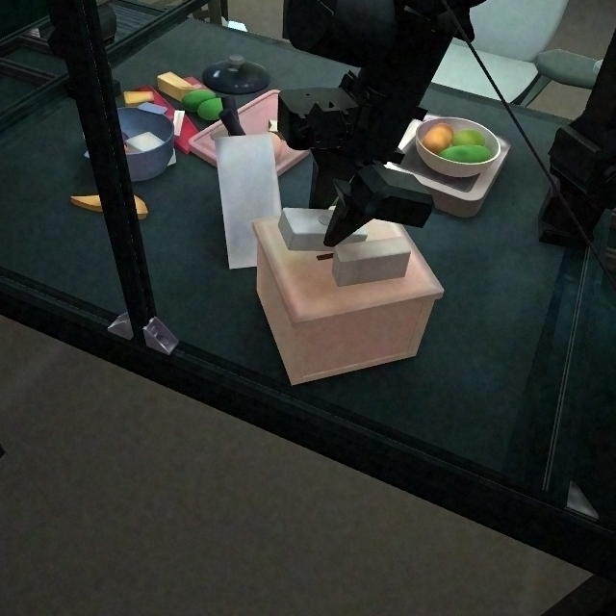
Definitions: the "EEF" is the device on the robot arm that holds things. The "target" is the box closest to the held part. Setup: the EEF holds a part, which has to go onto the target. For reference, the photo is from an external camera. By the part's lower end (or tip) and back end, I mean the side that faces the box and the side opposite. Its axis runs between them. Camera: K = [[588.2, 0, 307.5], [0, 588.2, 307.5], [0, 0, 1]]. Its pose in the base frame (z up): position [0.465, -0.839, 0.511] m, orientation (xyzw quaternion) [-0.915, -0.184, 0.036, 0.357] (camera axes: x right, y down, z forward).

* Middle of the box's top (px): [344, 253]
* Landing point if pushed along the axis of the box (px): [317, 254]

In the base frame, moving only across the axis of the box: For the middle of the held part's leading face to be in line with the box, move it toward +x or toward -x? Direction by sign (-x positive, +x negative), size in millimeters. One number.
-24.2
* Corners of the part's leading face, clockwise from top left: [276, 225], [347, 227], [361, 252], [288, 251]

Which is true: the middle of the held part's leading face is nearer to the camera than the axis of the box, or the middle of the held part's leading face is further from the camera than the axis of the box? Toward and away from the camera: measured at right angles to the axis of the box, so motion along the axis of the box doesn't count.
Nearer

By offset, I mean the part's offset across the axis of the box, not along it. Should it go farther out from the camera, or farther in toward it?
Farther out from the camera, 6.5 mm.

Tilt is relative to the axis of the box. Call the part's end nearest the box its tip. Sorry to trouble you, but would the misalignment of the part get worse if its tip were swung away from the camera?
No

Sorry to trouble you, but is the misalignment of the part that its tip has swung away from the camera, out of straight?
No
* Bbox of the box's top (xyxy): [250, 196, 447, 323]

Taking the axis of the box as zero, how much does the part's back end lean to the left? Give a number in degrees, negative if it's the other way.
-12

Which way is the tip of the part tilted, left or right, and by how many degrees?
Left, 12 degrees

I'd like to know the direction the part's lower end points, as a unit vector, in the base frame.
[-0.17, -0.16, -0.97]

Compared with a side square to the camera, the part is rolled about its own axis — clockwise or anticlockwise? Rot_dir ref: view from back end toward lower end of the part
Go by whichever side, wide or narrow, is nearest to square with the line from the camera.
Anticlockwise
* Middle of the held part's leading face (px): [319, 238]
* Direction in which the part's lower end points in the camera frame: [-0.28, 0.70, 0.65]

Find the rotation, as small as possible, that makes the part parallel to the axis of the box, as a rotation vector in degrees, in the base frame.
[9, -10, 0]
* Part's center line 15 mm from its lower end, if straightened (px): [320, 227]

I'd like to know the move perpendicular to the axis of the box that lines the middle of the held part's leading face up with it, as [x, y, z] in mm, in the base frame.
[24.2, 13.1, 0.0]
